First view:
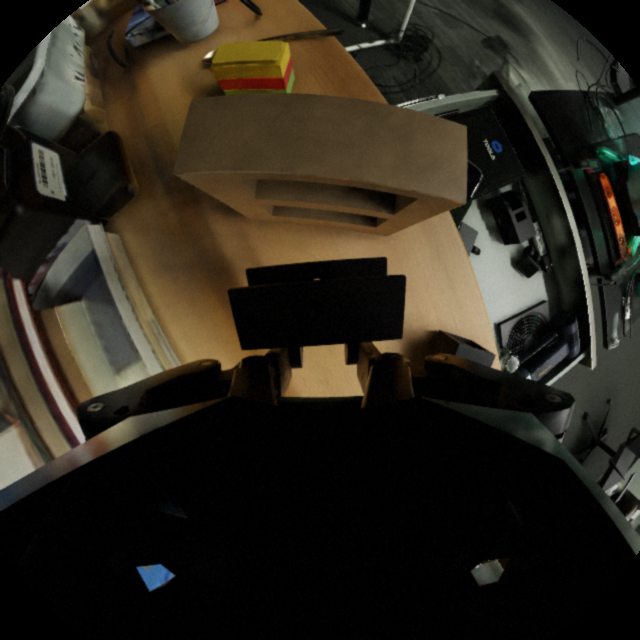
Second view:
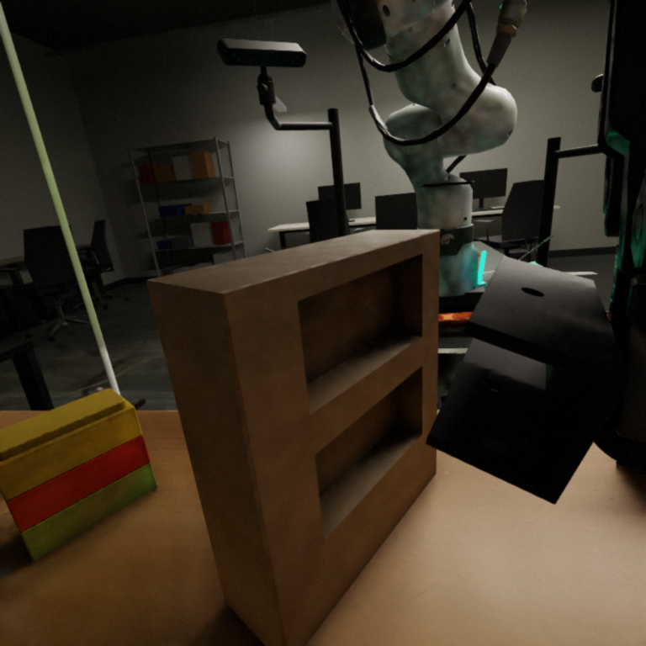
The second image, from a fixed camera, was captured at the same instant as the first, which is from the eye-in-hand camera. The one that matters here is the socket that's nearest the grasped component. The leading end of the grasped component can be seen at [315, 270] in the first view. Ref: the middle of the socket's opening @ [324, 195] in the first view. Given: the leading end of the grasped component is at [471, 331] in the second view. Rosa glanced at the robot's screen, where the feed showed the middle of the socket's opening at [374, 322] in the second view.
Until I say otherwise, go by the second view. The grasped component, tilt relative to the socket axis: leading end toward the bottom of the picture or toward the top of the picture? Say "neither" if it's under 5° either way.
up
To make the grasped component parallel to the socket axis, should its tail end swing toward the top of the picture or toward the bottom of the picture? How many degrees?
up, 9°
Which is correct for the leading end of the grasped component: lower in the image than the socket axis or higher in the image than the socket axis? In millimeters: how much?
higher, 2.5 mm
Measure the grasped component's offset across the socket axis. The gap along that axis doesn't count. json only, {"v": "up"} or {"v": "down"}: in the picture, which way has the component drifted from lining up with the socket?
{"v": "up"}
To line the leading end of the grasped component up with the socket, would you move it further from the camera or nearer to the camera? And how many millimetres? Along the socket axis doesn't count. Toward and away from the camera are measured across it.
further, 1.1 mm
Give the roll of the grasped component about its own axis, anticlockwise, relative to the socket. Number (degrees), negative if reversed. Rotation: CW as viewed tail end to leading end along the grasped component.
-1
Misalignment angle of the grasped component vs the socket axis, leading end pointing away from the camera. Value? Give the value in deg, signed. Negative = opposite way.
-16
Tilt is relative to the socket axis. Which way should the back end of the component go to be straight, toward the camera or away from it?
Toward the camera, by 16°.
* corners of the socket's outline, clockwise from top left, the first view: [232, 178], [418, 198], [394, 214], [254, 198]
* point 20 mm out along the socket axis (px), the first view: [319, 235]
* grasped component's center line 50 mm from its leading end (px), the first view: [323, 359]
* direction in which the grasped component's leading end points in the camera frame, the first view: [-0.08, -0.89, -0.44]
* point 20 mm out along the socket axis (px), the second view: [422, 330]
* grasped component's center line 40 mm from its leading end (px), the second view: [618, 380]
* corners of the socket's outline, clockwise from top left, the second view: [296, 299], [422, 253], [422, 336], [309, 415]
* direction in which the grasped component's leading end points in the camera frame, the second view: [-0.86, -0.33, 0.39]
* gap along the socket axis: 37.0 mm
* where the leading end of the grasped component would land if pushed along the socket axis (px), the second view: [374, 315]
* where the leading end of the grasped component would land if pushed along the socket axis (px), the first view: [324, 193]
